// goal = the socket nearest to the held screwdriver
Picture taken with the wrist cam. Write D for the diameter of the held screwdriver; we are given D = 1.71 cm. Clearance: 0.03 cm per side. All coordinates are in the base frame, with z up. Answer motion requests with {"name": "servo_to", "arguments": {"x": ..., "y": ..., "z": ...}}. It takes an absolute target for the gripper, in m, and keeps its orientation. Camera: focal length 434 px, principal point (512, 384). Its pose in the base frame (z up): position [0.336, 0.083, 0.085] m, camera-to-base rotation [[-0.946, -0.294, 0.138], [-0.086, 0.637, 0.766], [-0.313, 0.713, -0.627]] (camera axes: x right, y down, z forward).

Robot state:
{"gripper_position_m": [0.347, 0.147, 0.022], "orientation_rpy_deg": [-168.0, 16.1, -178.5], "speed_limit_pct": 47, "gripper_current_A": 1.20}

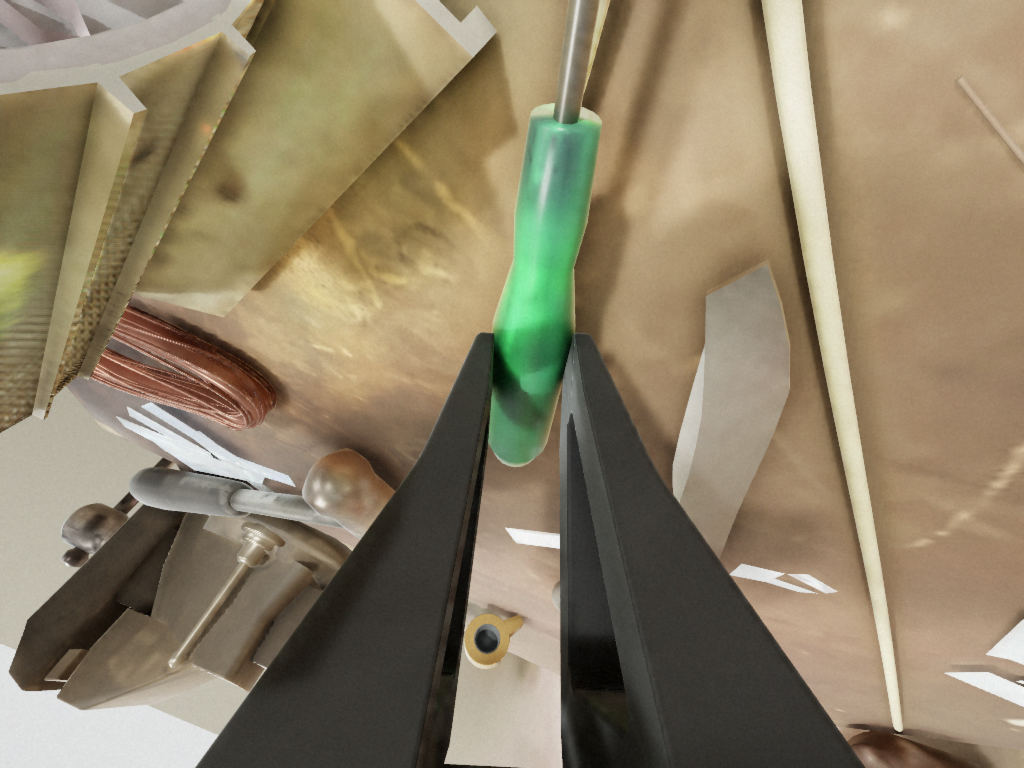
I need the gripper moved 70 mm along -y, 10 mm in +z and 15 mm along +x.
{"name": "servo_to", "arguments": {"x": 0.362, "y": 0.077, "z": 0.032}}
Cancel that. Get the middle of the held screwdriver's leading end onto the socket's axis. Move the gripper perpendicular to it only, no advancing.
{"name": "servo_to", "arguments": {"x": 0.342, "y": 0.147, "z": 0.028}}
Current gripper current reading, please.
1.20 A
